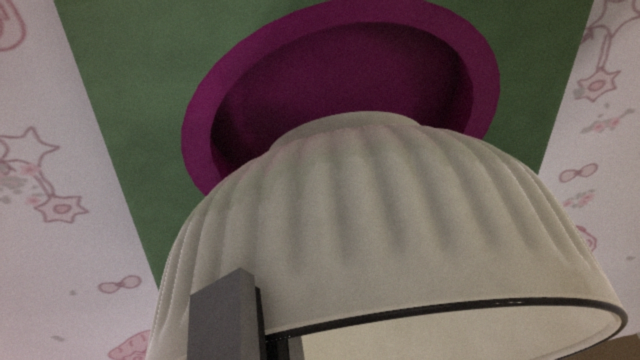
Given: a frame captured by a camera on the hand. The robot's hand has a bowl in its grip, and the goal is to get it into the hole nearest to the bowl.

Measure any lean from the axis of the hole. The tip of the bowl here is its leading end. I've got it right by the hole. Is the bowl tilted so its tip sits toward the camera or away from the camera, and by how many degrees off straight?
Tip toward the camera, 14°

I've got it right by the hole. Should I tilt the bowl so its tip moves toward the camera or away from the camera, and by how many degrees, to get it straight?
Tip away from the camera, 14°

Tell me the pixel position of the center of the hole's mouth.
(344,130)

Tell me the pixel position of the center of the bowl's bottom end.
(346,151)

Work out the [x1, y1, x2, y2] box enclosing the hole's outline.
[209, 22, 473, 214]

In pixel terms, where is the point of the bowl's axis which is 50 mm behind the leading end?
(375,322)

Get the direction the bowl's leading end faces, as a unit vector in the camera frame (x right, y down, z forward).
[-0.14, -0.91, 0.40]

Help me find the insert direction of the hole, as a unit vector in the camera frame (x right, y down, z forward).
[-0.22, -0.75, 0.62]

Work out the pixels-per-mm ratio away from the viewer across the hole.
2.3

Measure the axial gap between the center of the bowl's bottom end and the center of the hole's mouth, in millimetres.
7 mm

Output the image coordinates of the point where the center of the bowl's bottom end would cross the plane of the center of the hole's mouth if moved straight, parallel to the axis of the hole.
(340,133)

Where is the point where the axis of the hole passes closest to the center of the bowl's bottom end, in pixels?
(350,148)
